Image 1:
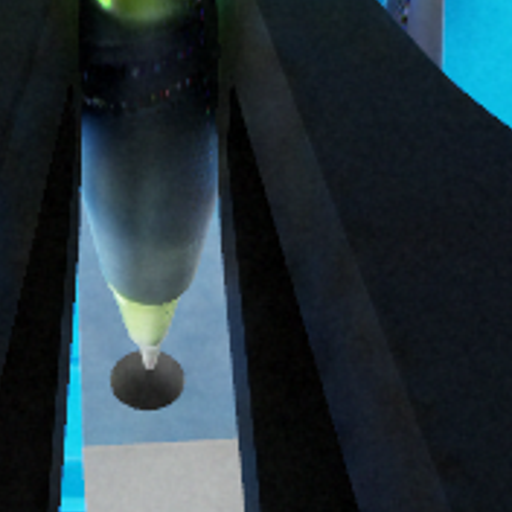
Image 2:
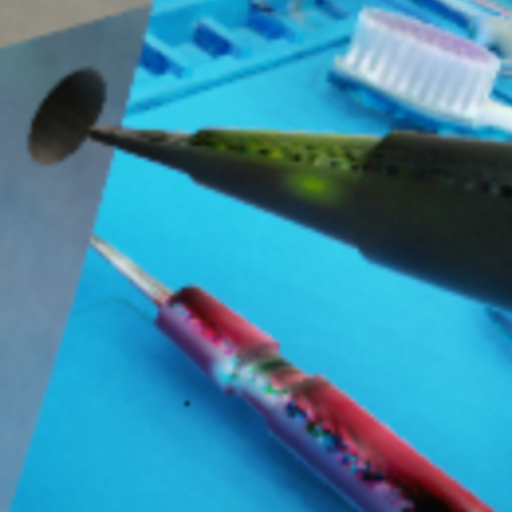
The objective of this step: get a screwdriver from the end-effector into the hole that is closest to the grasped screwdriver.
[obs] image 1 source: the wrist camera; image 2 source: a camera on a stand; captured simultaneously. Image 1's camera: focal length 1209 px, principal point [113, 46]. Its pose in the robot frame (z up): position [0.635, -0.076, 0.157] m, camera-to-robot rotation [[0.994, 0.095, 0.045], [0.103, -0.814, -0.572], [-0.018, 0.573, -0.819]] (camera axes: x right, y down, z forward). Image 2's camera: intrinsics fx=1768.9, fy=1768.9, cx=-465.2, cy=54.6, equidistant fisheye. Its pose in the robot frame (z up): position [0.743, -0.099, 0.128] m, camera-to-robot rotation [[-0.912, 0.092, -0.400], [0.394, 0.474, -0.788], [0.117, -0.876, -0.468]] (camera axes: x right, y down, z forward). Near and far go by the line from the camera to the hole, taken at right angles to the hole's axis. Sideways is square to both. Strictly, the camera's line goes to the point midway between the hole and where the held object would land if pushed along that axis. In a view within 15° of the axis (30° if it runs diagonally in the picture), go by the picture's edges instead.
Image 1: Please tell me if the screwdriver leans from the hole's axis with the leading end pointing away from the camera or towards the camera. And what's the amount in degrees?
20 degrees away
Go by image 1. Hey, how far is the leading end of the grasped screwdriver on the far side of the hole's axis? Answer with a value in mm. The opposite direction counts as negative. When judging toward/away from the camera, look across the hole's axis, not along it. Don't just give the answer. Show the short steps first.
Image 1: leading end at [150, 364], hole at [147, 379]
Image 2: leading end at [92, 132], hole at [67, 117]
Let g be the gap along the axis, d the offset away from image 1's camera, and s the offset to the right in image 1
s ≈ 0.3 mm
In image 1 it looks 1.7 mm out along the axis: 0.64 g + 0.77 d = 1.7
In image 2 it looks -0.2 mm across the axis (down is positive): 0.85 d + 0.52 s = -0.2
Solving: g = 3.2 mm, d = -0.4 mm
Answer: -0.4
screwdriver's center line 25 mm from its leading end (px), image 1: [149, 271]
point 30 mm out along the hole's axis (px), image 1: [145, 185]
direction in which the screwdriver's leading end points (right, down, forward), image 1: [0.03, 0.58, 0.81]
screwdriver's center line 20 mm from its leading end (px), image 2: [297, 178]
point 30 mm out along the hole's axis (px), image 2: [349, 318]
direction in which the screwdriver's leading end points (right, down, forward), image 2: [-0.52, -0.14, 0.85]
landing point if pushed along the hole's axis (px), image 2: [66, 113]
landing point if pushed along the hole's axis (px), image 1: [150, 382]
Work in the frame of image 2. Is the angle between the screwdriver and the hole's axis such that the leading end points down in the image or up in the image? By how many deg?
17 degrees down
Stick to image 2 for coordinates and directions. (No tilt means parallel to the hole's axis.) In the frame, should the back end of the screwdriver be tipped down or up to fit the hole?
down
